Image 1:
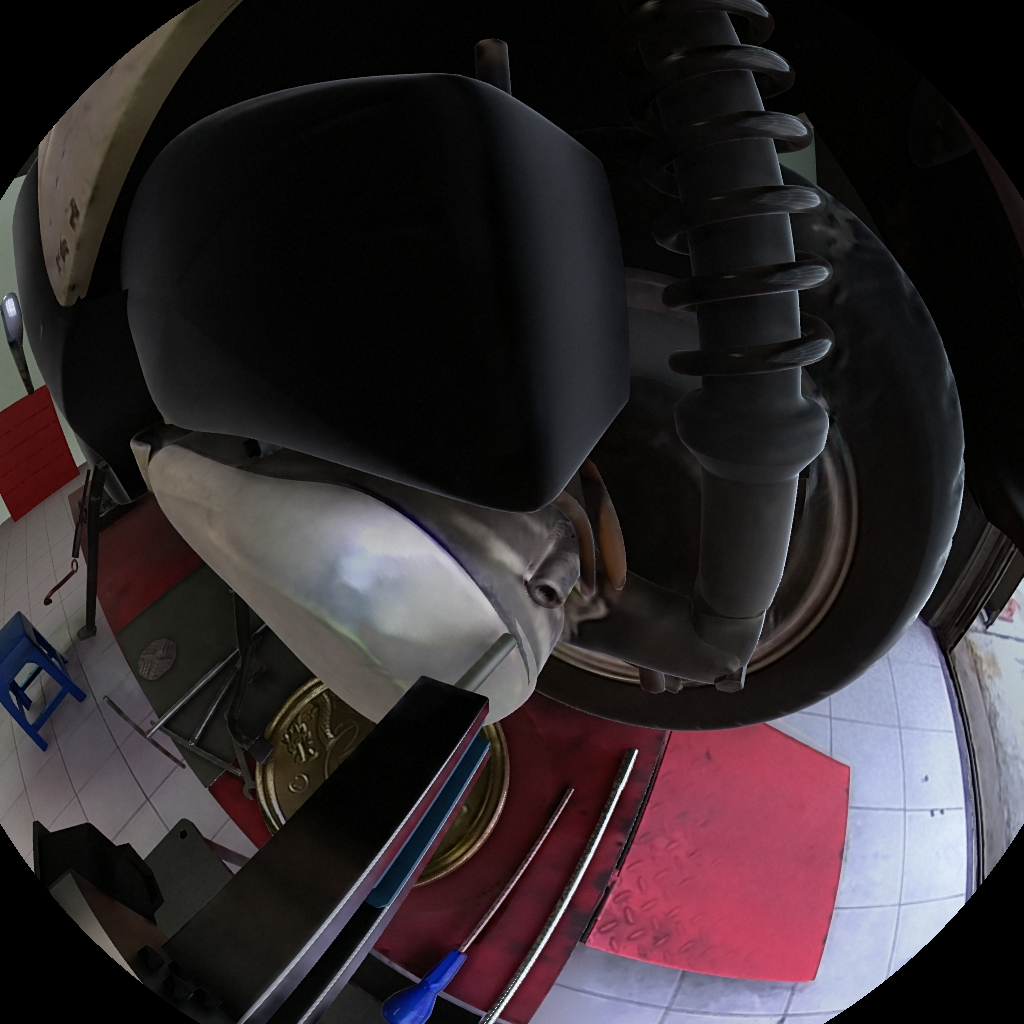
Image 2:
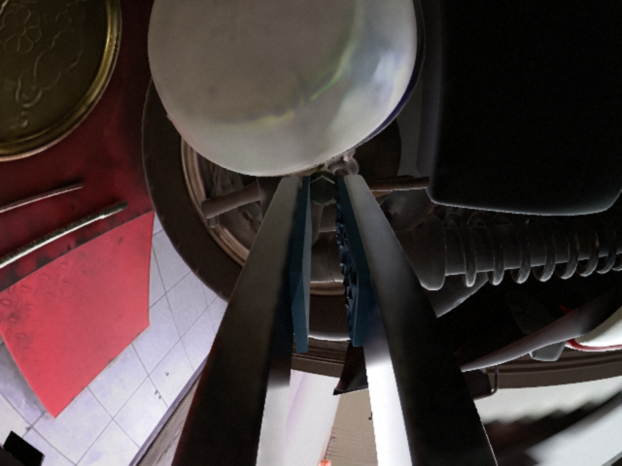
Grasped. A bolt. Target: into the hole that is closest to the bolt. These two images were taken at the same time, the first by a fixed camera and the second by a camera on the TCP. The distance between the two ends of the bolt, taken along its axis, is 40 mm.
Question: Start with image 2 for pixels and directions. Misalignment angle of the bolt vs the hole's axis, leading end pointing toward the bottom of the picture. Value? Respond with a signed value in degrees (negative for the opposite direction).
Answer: 2
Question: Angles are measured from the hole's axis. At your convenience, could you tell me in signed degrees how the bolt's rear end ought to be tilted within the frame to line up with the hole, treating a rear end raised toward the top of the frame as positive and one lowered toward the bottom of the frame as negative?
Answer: -2°
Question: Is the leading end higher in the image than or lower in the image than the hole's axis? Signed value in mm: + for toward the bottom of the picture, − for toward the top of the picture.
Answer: -3.2
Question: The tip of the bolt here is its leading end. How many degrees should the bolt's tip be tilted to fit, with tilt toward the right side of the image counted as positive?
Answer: 10°
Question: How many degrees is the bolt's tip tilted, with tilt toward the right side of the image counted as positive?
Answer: -10°
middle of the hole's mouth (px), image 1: (544, 594)
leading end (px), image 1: (509, 639)
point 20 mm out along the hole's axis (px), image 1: (519, 634)
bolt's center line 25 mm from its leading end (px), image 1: (466, 686)
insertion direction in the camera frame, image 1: [0.46, -0.51, 0.72]
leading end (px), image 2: (325, 174)
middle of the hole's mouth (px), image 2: (339, 174)
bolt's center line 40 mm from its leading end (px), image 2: (322, 191)
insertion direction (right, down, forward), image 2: [0.25, -0.36, 0.90]
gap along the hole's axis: 20.8 mm
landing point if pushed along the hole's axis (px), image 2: (333, 168)
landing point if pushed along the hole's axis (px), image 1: (536, 598)
